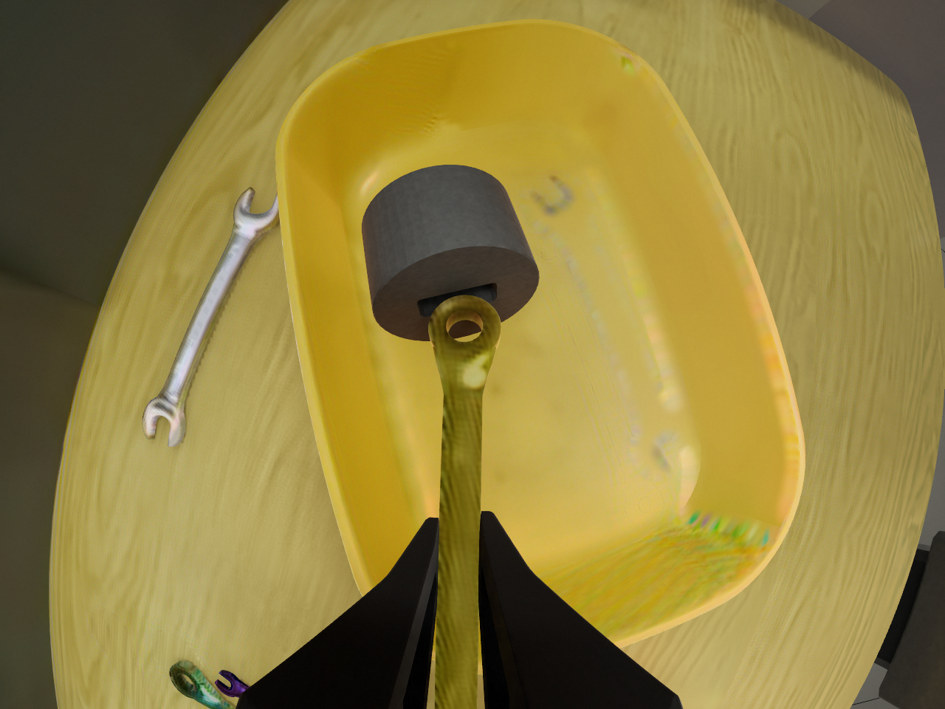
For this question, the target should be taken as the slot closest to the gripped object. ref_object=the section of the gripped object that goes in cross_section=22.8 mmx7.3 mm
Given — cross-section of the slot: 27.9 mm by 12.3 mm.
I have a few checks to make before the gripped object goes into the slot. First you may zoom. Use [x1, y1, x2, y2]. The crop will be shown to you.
[300, 180, 670, 550]
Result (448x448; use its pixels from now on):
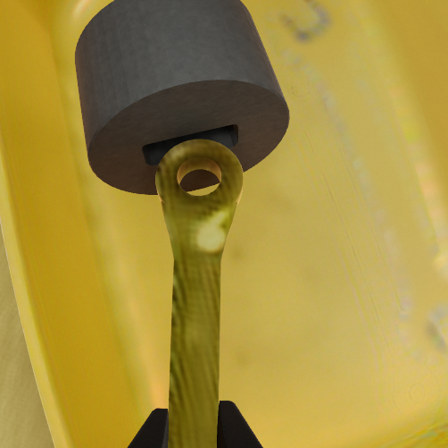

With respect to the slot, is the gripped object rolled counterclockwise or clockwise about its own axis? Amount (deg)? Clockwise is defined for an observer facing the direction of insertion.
clockwise, 2°

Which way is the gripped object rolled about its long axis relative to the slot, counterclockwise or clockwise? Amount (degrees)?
clockwise, 2°

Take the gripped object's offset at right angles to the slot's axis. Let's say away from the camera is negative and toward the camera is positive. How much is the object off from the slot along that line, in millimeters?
+6 mm

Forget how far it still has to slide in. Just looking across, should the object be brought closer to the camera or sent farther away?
farther away

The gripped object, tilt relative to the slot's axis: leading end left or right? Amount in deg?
right, 14°

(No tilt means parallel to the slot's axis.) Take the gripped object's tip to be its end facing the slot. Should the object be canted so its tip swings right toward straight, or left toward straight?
Left

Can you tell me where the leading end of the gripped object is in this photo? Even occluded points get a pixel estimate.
(200, 144)

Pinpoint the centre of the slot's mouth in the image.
(191, 145)

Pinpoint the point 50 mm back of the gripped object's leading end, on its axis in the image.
(196, 328)

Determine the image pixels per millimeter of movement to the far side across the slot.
1.8

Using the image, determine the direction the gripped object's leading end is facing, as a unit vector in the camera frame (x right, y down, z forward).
[0.01, -0.91, 0.40]

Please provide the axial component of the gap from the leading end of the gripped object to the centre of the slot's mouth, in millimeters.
4 mm

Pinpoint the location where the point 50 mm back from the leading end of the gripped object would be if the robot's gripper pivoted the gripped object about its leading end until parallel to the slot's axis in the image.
(249, 321)

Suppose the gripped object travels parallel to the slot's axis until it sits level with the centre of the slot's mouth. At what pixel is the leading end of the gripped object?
(197, 131)
